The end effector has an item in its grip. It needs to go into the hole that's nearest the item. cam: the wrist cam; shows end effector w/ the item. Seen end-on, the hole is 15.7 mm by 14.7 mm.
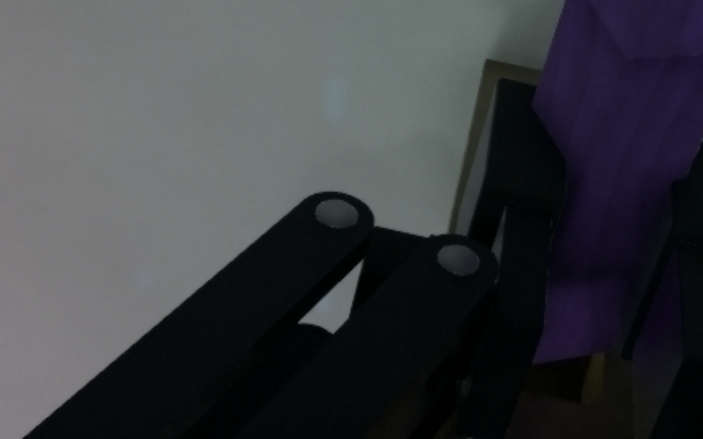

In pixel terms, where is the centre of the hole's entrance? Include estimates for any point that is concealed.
[537, 335]
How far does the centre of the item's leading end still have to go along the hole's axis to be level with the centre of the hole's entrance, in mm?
2.7 mm
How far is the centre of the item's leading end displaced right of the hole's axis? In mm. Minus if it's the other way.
0.0
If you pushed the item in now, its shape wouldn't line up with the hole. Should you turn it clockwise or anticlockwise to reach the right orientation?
Turn it clockwise.
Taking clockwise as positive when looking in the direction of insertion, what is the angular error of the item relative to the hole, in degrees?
-28.1°
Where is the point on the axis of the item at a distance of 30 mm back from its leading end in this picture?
[623, 99]
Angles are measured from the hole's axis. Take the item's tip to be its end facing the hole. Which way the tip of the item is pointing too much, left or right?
It points too much to the left.
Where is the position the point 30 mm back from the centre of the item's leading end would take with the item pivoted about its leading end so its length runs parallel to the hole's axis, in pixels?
[604, 95]
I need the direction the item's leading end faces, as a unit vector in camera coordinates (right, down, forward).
[-0.27, 0.78, 0.56]
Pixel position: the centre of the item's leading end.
[543, 316]
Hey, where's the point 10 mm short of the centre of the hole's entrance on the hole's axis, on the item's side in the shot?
[555, 269]
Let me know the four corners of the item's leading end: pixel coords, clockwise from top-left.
[470, 278], [569, 265], [617, 355], [513, 373]
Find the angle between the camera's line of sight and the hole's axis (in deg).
43.3°
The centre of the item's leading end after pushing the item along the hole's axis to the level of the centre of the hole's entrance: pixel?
[538, 333]
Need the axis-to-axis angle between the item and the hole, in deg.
3.6°
